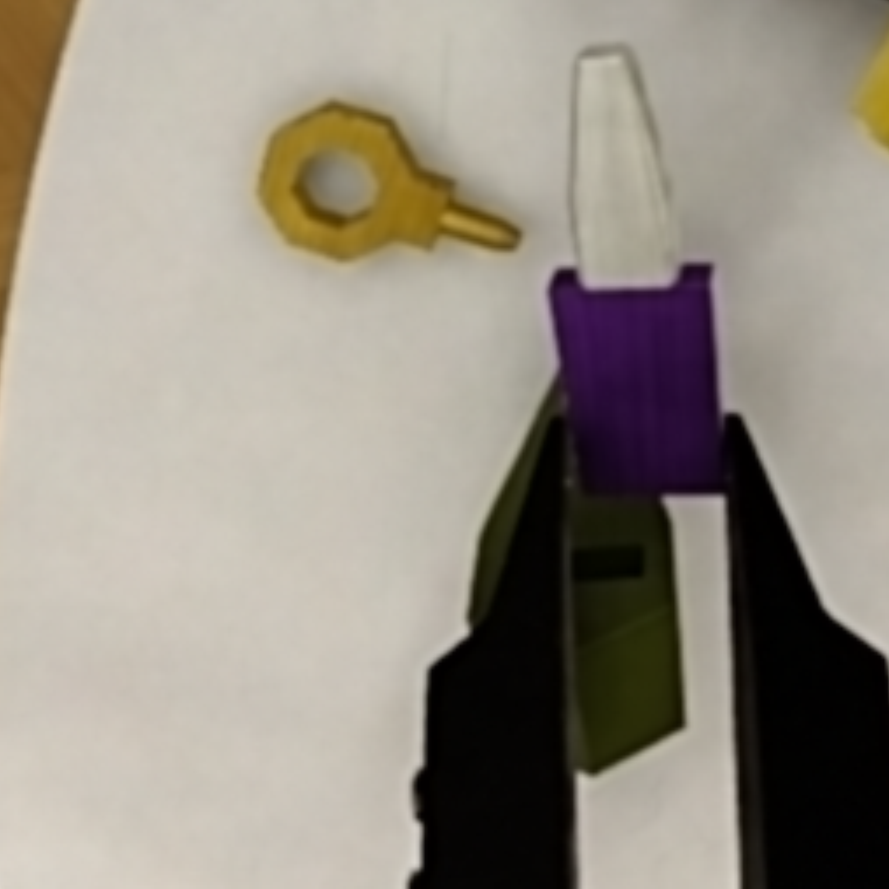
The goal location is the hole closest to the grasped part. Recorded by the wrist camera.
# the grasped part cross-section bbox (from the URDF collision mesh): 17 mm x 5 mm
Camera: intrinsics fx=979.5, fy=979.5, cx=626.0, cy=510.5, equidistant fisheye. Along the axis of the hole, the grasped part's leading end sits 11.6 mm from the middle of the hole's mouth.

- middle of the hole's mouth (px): (572, 565)
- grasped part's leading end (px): (654, 483)
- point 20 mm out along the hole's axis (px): (550, 438)
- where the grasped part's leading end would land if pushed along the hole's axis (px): (661, 555)
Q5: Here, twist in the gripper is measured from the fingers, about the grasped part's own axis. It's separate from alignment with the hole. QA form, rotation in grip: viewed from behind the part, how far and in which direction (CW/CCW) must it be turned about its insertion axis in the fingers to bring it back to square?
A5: 8° CCW
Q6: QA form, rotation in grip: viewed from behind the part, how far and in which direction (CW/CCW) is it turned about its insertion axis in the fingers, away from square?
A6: 8° CW
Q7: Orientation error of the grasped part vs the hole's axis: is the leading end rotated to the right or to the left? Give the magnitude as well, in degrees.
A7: right, 1°
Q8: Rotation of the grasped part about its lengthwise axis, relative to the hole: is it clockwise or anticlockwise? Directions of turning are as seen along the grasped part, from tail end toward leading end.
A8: clockwise
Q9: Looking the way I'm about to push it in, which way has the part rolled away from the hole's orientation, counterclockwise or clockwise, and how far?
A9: Clockwise, 8°.
